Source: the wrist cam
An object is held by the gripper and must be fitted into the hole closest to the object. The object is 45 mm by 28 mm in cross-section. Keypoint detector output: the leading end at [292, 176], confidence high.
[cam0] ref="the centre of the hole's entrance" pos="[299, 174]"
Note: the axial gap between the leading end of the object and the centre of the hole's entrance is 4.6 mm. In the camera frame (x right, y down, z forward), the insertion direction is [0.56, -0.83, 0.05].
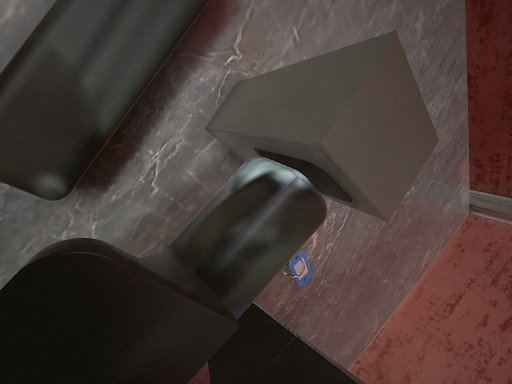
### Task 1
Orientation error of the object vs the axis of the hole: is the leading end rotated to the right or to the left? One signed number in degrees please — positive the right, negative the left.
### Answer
+9

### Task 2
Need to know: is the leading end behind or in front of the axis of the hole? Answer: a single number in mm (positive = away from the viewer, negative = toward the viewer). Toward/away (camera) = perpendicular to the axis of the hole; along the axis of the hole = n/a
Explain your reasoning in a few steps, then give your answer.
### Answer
Leading end at [292, 176], hole at [299, 174]
Gap along the axis ≈ 4.6 mm
Pushed straight in, it lands at [298, 167]
Its miss has a component of 4.7 px toward the viewer
Scale that way ≈ 0.52 px/mm
Offset = 4.7 / 0.52 = 9.0 mm
So: -9.0

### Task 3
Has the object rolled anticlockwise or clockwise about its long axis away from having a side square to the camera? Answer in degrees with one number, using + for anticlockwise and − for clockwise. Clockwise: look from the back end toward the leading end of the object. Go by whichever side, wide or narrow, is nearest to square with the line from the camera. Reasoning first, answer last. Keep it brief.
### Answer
Across its leading end, its midline runs from [278, 159] to [305, 190]
Square to the camera, that would run from [274, 160] to [310, 192]
So it's rolled about 32° clockwise
So: -32

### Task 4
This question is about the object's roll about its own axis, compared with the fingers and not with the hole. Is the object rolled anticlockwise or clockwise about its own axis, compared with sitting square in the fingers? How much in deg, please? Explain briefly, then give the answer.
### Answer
Across its leading end, its midline runs from [278, 159] to [305, 190]
Square in the fingers, that would run from [277, 159] to [305, 190]
So it's rolled about 2° clockwise
So: Clockwise, 2°

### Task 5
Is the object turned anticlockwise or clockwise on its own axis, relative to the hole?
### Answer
Anticlockwise

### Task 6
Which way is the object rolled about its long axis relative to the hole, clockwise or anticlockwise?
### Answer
Anticlockwise

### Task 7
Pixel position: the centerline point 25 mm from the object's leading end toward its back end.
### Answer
[253, 219]

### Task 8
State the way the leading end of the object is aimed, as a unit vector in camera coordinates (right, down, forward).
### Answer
[0.67, -0.74, 0.03]

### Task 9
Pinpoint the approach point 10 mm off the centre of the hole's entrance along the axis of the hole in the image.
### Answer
[288, 191]
